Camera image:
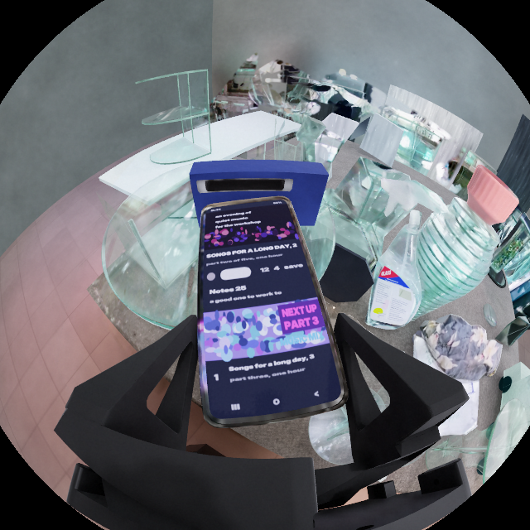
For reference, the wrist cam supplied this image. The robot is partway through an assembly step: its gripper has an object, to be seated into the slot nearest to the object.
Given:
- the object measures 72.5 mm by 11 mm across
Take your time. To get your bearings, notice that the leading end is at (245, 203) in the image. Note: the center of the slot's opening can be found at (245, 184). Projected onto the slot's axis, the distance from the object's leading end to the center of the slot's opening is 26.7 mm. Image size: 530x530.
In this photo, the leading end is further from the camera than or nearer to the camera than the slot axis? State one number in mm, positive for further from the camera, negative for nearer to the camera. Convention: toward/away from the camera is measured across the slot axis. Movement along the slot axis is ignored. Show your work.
Leading end at (245, 203), slot at (245, 184)
Gap along the axis ≈ 26.7 mm
Pushed straight in, it lands at (245, 187)
Its miss has a component of 2.3 px further from the camera
Scale that way ≈ 0.91 px/mm
Offset = 2.3 / 0.91 = 2.5 mm
Answer: 2.5

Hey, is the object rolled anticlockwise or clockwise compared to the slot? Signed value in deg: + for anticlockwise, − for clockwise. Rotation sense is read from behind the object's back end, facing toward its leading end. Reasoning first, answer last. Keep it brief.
Across its leading end, its midline runs from (207, 209) to (284, 200)
Matched to the slot, that would run from (206, 206) to (284, 202)
So it's rolled about 4° anticlockwise
Answer: 4

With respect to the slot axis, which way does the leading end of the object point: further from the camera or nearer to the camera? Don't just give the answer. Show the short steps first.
If it were straight, the object would be seen about 36° from end-on
It's seen about 39° from end-on
Its back end leans 39 - 36 = 3° further from the camera, so its leading end points nearer to the camera
Answer: nearer

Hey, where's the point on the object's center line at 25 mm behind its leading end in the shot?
(248, 224)

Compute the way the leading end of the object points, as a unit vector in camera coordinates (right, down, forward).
[-0.15, -0.81, 0.56]

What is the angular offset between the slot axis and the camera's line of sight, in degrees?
31

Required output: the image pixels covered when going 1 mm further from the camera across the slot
0.9
